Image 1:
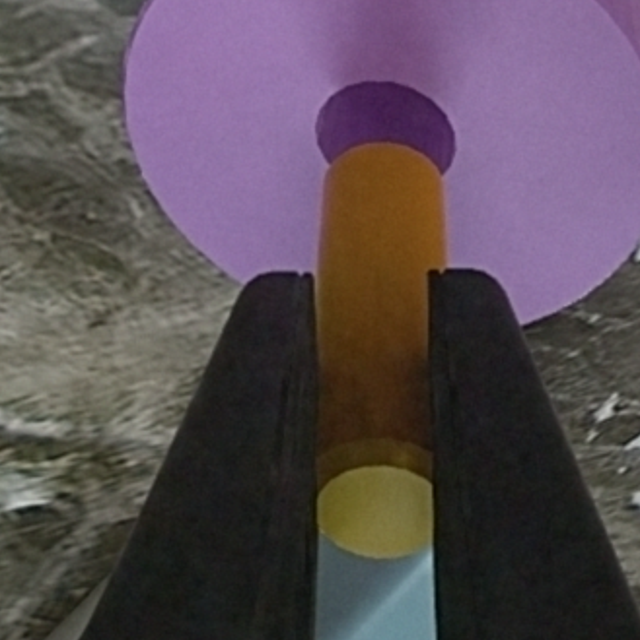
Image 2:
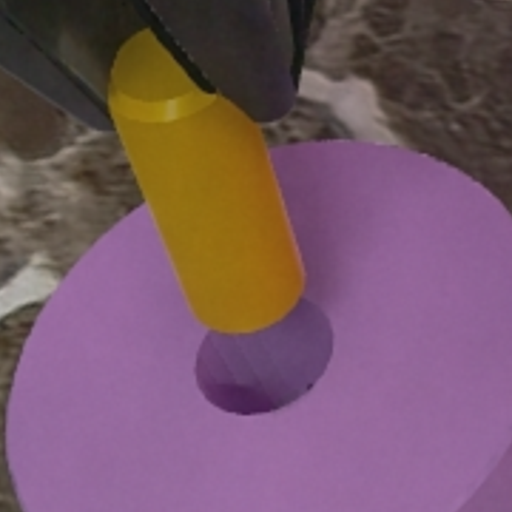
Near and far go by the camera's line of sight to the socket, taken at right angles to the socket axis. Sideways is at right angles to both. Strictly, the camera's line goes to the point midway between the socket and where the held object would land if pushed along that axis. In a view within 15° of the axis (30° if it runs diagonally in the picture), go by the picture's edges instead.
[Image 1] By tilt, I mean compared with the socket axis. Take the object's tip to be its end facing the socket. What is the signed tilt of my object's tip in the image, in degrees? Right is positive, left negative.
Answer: -7°
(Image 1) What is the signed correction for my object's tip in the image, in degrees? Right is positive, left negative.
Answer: 7°
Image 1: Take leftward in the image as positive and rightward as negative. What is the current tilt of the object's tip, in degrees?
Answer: 7°
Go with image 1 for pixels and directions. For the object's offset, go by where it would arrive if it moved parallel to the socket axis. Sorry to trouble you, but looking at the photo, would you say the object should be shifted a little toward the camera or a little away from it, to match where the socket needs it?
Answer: away
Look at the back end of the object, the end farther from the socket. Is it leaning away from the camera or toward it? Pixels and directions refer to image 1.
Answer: Toward it
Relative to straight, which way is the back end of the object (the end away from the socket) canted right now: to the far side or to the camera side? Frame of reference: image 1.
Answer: Camera side
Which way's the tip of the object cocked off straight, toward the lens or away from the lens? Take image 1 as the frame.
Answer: Away
